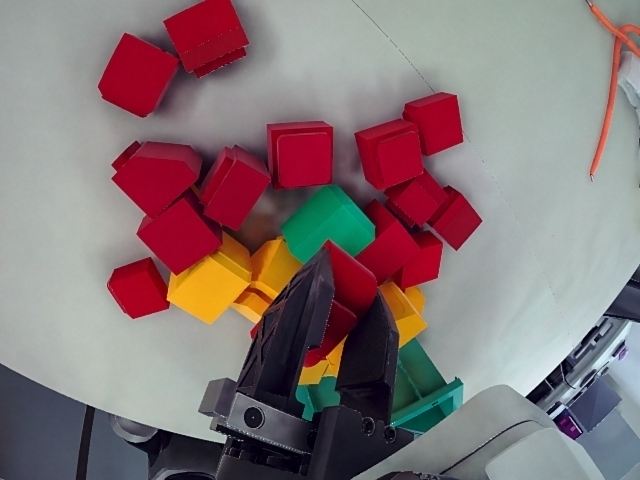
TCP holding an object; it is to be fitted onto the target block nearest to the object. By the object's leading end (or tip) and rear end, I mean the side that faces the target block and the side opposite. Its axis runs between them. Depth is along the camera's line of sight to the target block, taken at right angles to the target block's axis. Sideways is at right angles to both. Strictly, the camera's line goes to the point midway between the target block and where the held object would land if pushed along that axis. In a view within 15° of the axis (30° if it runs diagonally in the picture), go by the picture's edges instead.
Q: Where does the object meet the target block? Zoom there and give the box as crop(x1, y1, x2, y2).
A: crop(200, 130, 420, 350)
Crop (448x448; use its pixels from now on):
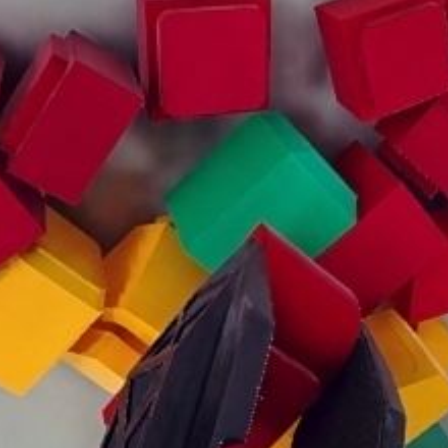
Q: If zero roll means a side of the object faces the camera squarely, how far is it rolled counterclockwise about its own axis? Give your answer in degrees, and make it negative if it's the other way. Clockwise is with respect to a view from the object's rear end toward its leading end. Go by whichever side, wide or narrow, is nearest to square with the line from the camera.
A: 31
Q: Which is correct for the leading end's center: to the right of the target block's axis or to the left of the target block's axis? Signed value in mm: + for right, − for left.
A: -25.1
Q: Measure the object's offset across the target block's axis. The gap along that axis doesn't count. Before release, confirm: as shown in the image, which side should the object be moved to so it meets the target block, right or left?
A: Right
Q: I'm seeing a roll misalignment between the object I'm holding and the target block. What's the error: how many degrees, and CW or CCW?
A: 6° CCW
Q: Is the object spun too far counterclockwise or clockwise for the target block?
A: Counterclockwise
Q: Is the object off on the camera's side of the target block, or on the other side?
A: the other side
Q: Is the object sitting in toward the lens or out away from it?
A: out
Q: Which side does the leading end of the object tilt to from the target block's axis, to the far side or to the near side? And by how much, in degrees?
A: Far side, 13 degrees
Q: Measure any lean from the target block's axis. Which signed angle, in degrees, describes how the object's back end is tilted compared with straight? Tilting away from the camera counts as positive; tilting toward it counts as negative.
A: -13°
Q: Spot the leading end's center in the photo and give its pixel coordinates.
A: x=226, y=353
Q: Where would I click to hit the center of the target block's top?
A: x=275, y=233
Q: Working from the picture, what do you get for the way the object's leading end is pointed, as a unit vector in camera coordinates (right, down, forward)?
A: [-0.22, -0.31, 0.93]
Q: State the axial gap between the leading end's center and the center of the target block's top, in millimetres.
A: 22.3 mm
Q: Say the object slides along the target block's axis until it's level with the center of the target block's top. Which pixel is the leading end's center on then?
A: x=205, y=300
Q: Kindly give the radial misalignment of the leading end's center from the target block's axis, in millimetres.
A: 27.1 mm
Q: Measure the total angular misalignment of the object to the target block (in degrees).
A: 13 degrees
